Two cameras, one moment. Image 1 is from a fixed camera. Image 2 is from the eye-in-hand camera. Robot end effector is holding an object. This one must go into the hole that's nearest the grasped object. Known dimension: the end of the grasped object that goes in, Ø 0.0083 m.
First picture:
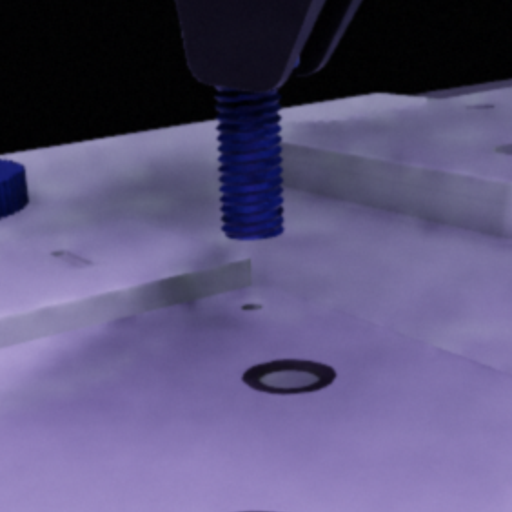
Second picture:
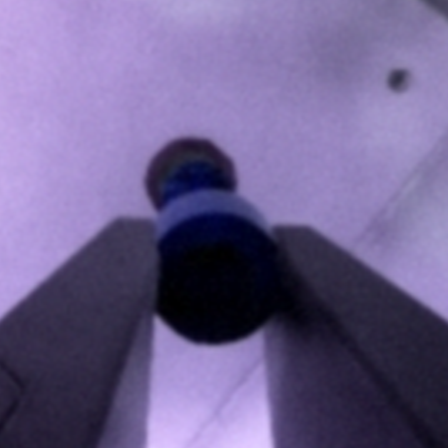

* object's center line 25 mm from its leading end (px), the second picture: (213, 268)
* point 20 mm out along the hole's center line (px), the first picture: (288, 234)
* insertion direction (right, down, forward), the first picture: [0.08, 0.89, 0.44]
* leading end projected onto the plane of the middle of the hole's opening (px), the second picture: (188, 149)
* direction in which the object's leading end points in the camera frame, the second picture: [0.01, -0.10, 0.99]
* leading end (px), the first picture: (252, 232)
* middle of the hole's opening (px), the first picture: (289, 376)
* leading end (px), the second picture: (198, 193)
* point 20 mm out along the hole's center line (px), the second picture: (200, 231)

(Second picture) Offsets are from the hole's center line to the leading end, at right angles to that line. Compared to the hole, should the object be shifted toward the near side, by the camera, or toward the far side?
Toward the far side, 4.7 mm.

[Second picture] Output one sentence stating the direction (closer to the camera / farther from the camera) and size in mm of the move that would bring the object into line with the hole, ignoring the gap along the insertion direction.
Move it 4.7 mm farther from the camera.
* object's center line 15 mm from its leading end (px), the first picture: (248, 114)
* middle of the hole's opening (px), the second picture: (191, 183)
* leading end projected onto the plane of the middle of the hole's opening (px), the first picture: (255, 374)
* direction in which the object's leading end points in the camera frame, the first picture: [0.09, 0.89, 0.45]

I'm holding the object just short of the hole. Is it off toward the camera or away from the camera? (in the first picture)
It's off away from the camera.

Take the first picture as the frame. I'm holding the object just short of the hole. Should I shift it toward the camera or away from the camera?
I should shift it toward the camera.

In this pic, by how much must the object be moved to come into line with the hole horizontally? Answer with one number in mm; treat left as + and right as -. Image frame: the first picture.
-4.6 mm
